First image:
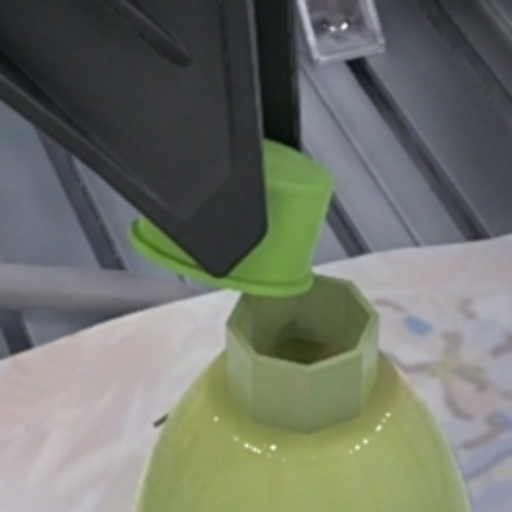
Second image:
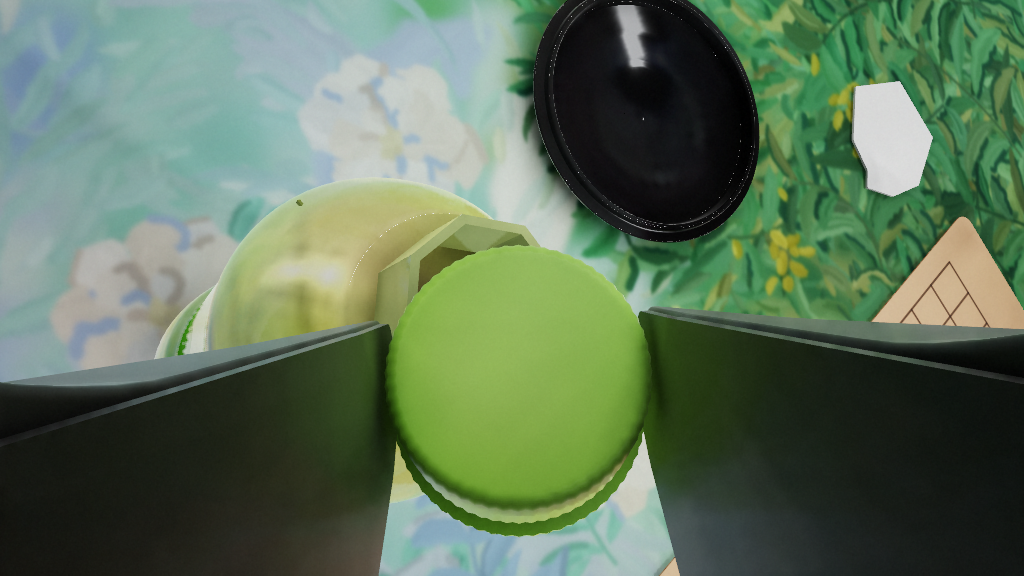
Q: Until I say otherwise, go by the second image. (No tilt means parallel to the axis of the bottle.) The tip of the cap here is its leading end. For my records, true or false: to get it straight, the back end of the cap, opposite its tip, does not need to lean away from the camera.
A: False
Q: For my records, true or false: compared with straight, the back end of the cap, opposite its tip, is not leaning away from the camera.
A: True
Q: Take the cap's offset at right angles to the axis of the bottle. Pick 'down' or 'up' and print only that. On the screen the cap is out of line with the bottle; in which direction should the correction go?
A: up
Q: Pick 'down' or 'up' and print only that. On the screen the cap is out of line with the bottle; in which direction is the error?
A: down
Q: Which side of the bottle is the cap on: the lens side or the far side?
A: the lens side
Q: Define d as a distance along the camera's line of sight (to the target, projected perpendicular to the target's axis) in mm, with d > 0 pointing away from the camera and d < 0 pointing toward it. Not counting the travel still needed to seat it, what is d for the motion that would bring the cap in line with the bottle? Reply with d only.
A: 4
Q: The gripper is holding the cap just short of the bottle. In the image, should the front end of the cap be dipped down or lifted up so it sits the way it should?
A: up
